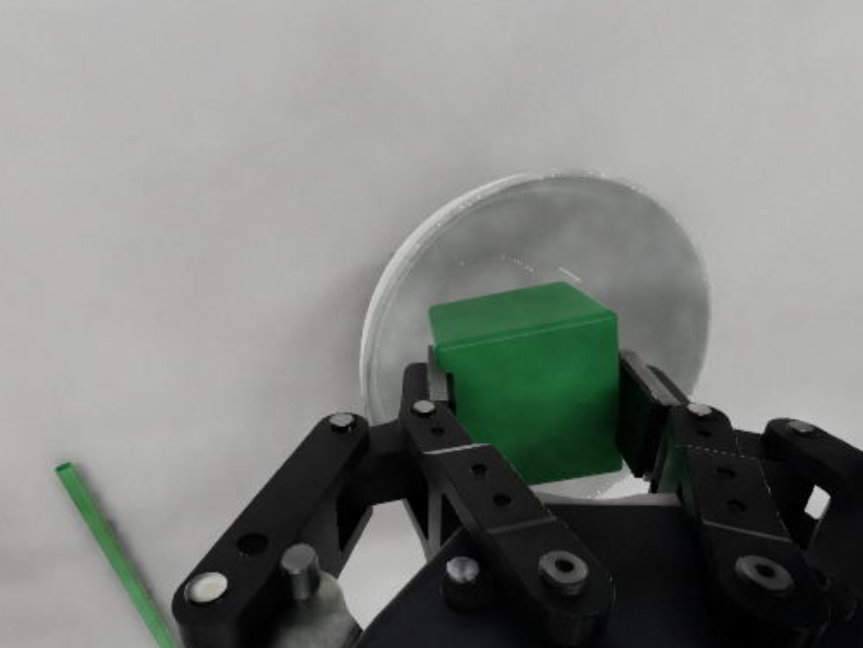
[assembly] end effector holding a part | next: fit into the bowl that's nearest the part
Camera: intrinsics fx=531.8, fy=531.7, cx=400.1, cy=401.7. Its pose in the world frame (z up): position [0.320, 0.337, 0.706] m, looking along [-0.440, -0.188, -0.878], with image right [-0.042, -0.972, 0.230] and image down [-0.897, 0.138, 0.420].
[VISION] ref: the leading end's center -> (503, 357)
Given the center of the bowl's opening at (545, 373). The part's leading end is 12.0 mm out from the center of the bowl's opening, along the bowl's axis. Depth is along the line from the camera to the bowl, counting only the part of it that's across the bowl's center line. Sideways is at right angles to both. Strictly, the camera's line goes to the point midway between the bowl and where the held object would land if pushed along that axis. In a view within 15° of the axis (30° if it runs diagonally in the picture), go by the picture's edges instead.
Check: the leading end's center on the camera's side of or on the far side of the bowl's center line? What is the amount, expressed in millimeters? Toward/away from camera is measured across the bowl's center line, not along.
camera's side, 27 mm

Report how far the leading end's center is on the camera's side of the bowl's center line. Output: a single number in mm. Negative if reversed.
27

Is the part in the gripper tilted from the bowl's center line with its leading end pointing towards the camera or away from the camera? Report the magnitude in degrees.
away, 12 degrees

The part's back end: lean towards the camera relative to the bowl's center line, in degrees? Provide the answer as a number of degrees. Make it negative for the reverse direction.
12

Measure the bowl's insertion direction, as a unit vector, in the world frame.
[0.00, 0.00, -1.00]

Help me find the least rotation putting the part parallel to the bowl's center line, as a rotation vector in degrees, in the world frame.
[13, -4, 0]

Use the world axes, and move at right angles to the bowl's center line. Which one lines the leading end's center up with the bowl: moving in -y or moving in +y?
-y

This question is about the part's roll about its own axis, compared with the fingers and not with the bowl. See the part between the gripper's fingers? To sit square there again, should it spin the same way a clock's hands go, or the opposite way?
It should spin the same way as a clock's hands, by 11°.

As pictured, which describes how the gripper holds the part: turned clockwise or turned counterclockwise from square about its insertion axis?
It's held turned counterclockwise from square.
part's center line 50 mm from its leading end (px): (534, 411)
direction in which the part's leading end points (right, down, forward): [0.01, -0.38, 0.92]
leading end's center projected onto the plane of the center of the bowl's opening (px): (491, 347)
